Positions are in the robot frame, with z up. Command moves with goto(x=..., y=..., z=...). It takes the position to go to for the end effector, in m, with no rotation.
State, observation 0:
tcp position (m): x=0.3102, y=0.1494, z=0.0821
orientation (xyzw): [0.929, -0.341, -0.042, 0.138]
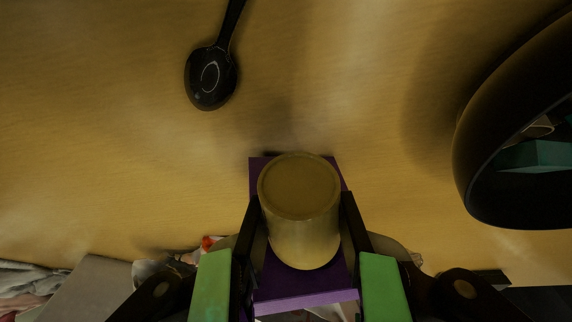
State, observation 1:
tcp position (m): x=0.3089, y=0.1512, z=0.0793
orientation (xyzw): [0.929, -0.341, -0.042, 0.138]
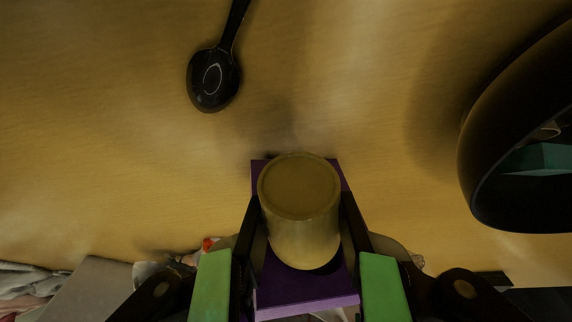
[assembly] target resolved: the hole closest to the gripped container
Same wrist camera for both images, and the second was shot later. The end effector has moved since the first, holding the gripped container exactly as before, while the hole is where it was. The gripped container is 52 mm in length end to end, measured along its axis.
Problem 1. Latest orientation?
[0.929, -0.341, -0.042, 0.138]
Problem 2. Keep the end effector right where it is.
goto(x=0.3089, y=0.1512, z=0.0793)
